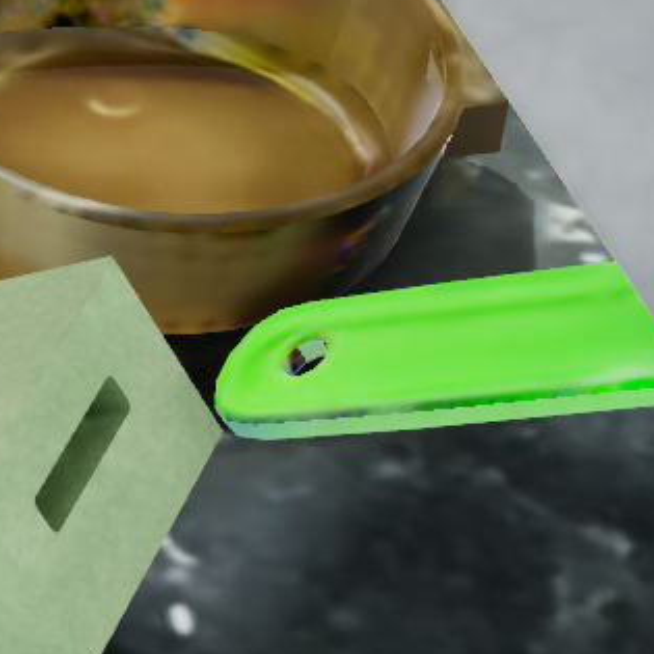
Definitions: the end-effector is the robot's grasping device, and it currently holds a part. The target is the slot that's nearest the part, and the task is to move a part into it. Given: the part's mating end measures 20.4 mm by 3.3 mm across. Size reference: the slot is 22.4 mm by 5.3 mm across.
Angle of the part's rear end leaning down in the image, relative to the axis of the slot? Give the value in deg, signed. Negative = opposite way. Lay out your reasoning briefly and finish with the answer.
Leading end at [226, 377]
50 mm back along its center line: [623, 333]
If it were straight, that would be at [616, 305]
The difference has a component of 28.6 px down in the image
At about 9.66 px/mm, that's 28.6 / 9.66 = 3.0 mm
Its rear end leans asin(3.0 / 50) = 3° that way, so its leading end points up in the image
So: +3
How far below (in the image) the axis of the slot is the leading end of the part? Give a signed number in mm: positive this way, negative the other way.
-5.6
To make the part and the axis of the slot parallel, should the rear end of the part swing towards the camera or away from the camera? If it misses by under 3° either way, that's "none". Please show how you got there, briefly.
If it were straight, the part would be seen about 55° from end-on
It's seen about 56° from end-on
Its rear end leans 56 - 55 = 1° away from the camera, so its leading end points towards the camera
So: none
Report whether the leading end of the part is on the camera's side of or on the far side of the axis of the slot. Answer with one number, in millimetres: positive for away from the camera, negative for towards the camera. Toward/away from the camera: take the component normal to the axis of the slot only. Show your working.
Leading end at [226, 377], slot at [83, 452]
Gap along the axis ≈ 12.6 mm
Pushed straight in, it lands at [138, 393]
Its miss has a component of 64.8 px away from the camera
Scale that way ≈ 5.23 px/mm
Offset = 64.8 / 5.23 = 12.4 mm
So: +12.4
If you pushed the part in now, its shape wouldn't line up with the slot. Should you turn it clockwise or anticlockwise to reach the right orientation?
Turn it clockwise.
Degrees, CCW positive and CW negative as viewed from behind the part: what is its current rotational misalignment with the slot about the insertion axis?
5°
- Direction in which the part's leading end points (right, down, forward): [-0.78, 0.12, 0.62]
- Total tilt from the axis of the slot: 3°
